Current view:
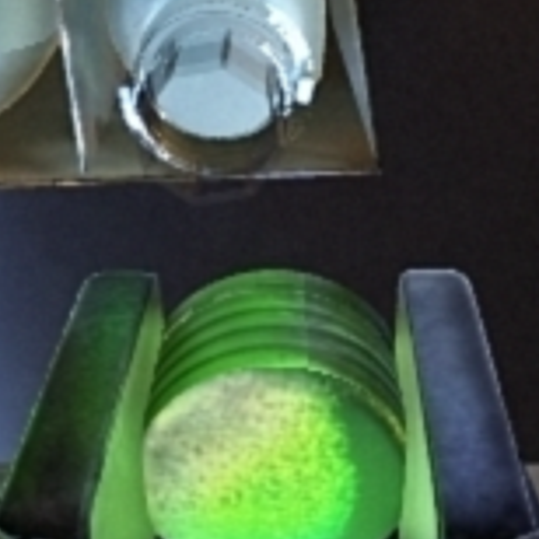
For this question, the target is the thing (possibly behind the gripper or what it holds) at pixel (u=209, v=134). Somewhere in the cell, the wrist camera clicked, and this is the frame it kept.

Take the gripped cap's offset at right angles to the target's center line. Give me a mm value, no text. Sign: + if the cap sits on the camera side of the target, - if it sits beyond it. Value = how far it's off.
-13
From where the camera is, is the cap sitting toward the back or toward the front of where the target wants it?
back
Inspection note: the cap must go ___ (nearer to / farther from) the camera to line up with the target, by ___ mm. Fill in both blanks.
Nearer to, 13 mm
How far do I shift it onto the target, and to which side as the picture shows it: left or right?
9 mm to the left
